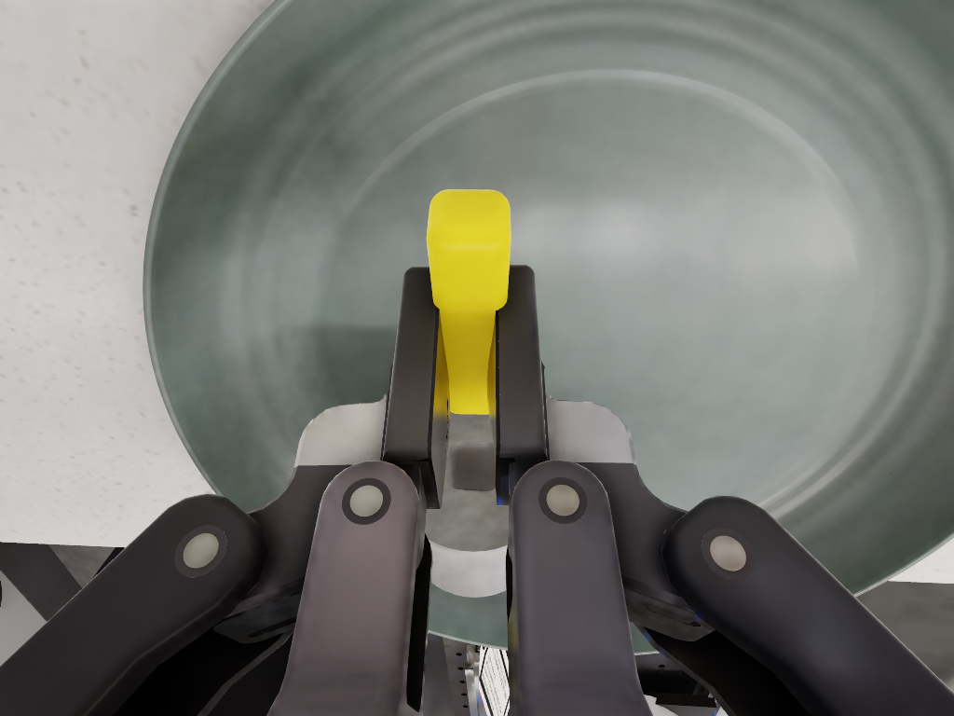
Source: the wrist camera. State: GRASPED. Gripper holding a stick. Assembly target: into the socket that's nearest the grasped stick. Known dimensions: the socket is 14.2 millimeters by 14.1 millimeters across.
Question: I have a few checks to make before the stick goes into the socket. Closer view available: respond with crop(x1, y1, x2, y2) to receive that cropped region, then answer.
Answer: crop(280, 200, 680, 600)
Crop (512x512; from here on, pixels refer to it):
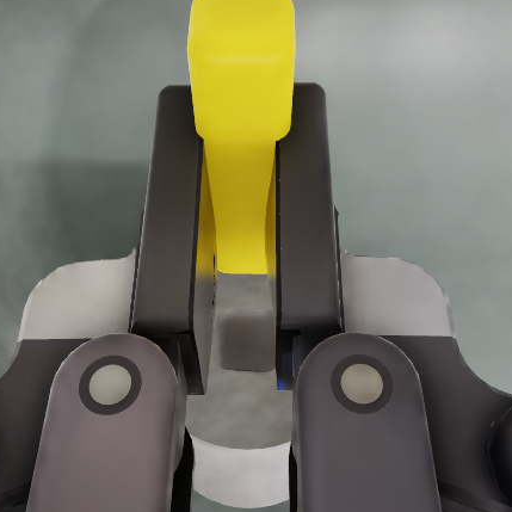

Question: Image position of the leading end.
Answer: (246, 248)

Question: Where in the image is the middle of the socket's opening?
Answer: (248, 339)

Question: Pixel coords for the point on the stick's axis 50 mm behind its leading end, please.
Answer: (241, 30)

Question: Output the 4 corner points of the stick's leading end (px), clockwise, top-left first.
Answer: (215, 221), (278, 222), (278, 278), (212, 277)

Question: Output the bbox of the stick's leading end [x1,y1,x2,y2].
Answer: [212, 221, 278, 278]

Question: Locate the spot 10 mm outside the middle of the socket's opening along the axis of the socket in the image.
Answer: (247, 316)

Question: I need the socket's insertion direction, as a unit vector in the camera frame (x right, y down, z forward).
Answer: [0.00, 0.61, 0.79]

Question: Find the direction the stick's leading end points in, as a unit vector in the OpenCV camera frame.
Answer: [0.00, 0.56, 0.83]

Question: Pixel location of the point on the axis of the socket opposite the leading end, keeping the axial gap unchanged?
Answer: (246, 261)

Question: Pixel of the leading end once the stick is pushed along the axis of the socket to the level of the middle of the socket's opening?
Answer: (247, 328)

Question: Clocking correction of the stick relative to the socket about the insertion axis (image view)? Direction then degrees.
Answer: CW 2.7 deg

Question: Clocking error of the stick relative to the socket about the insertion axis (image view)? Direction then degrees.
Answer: CCW 2.7 deg

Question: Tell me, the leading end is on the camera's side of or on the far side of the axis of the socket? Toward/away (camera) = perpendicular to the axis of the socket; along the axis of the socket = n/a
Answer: far side

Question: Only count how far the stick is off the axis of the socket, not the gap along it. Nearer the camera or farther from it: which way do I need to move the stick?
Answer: Nearer the camera.

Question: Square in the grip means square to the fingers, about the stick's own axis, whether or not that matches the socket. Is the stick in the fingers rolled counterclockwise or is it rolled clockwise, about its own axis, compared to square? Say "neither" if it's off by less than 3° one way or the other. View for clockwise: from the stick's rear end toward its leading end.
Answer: neither

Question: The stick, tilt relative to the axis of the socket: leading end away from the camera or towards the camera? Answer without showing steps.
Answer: away

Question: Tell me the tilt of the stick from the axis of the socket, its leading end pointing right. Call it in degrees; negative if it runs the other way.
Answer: +0.1

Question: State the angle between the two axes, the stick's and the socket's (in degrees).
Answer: 3.9°
